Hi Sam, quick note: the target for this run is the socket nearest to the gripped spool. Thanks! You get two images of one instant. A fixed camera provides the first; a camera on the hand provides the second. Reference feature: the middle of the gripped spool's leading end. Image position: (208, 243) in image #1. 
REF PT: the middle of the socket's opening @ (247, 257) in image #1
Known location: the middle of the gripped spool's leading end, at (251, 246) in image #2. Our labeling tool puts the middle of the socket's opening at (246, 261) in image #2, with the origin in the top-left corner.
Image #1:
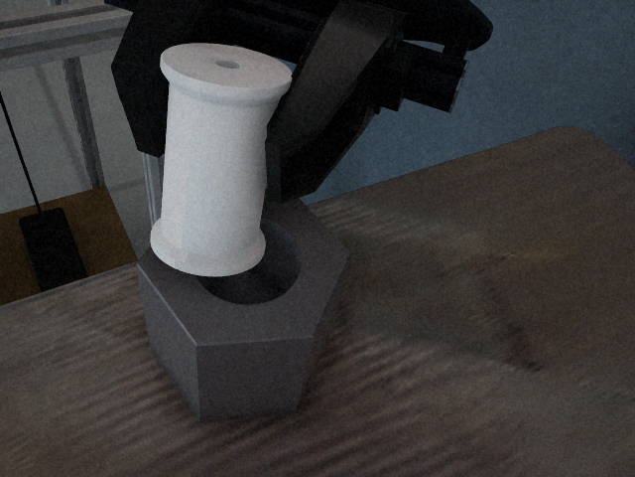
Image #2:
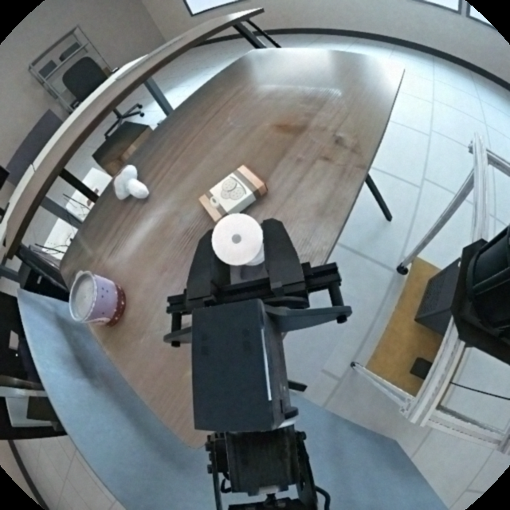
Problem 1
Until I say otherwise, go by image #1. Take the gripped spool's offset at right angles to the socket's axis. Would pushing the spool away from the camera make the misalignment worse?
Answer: No

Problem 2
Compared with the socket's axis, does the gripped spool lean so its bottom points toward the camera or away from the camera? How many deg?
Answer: toward, 19.7°

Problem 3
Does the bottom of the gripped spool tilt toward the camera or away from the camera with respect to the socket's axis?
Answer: toward

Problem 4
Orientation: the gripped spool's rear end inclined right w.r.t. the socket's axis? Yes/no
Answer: yes
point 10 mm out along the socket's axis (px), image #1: (248, 236)
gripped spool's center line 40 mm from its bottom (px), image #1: (224, 101)
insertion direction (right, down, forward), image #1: [-0.12, 0.61, 0.78]
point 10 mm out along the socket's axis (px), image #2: (242, 256)
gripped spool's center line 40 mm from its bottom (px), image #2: (239, 240)
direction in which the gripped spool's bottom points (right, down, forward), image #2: [0.16, 0.04, 0.99]
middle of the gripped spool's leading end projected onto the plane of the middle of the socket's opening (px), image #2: (254, 251)
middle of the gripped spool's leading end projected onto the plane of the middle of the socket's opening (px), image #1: (208, 265)
